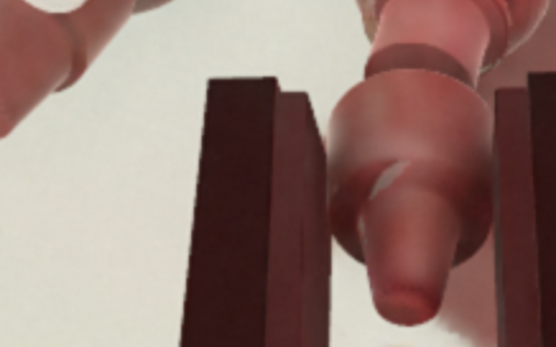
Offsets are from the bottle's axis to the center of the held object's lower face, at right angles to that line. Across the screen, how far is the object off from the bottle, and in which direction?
1 mm to the right
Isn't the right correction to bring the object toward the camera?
Yes
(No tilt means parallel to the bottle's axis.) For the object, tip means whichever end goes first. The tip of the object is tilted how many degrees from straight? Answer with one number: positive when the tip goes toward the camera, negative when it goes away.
-6°
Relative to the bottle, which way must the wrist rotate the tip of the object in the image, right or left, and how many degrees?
Right, 9 degrees
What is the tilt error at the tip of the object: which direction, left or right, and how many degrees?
Left, 9°
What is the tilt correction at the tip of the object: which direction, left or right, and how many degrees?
Right, 9°
